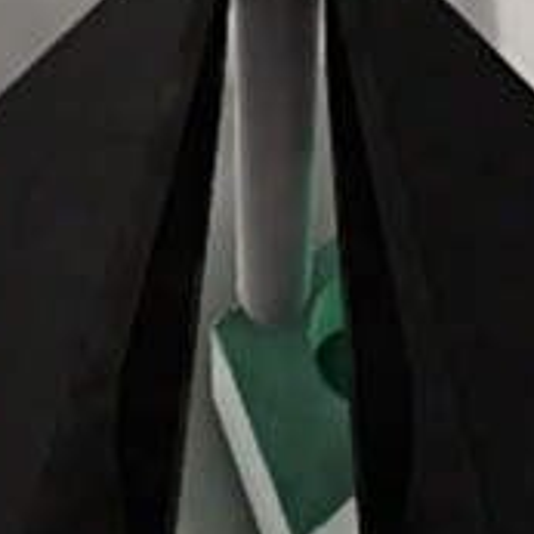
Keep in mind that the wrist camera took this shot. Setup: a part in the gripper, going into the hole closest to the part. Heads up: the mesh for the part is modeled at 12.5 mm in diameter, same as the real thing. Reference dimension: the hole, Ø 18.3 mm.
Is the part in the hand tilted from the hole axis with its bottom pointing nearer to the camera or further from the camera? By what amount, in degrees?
nearer, 1°
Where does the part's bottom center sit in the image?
(274,283)
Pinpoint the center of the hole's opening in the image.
(360,335)
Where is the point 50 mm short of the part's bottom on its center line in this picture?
(276,96)
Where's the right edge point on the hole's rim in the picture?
(412,343)
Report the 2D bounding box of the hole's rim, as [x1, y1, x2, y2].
[310, 273, 411, 405]
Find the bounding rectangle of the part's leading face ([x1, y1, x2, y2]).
[238, 241, 309, 329]
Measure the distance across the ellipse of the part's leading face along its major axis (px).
88 px
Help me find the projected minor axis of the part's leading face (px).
71 px
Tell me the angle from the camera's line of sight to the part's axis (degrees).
25°
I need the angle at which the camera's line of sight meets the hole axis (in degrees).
22°
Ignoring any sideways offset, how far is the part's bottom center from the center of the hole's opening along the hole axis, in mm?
12 mm
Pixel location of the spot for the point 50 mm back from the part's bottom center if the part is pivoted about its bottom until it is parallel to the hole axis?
(279,105)
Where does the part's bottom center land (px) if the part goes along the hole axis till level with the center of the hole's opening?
(273,319)
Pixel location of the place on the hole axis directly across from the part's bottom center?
(365,300)
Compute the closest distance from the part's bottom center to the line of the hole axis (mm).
16 mm
